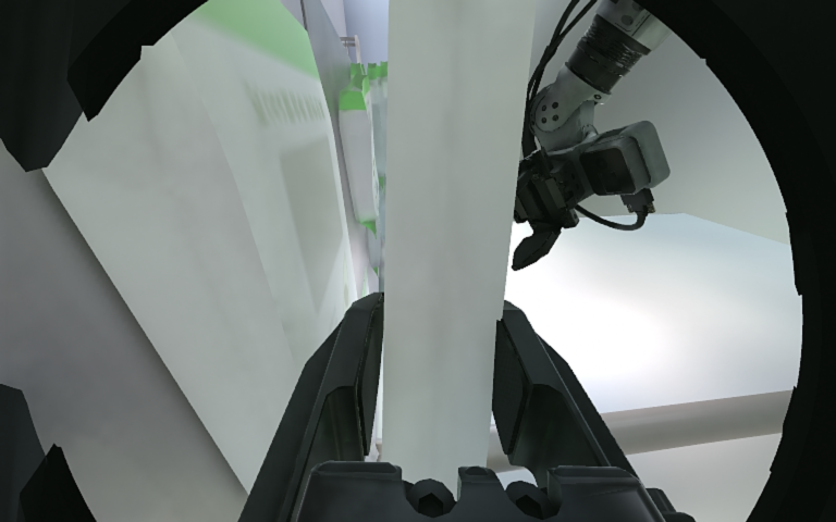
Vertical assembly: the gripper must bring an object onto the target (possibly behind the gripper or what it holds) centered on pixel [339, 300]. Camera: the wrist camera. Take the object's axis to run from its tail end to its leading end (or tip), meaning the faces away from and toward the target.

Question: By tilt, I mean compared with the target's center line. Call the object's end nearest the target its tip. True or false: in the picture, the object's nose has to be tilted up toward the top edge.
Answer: False

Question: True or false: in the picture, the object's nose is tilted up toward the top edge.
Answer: True

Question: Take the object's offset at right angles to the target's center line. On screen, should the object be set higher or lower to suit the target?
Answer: lower

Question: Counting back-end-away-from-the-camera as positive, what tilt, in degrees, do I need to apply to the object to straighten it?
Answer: 4 degrees

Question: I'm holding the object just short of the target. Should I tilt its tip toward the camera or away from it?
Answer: Toward the camera.

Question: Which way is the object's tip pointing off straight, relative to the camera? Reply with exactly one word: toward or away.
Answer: away

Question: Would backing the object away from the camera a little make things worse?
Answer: No

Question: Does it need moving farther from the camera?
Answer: Yes.
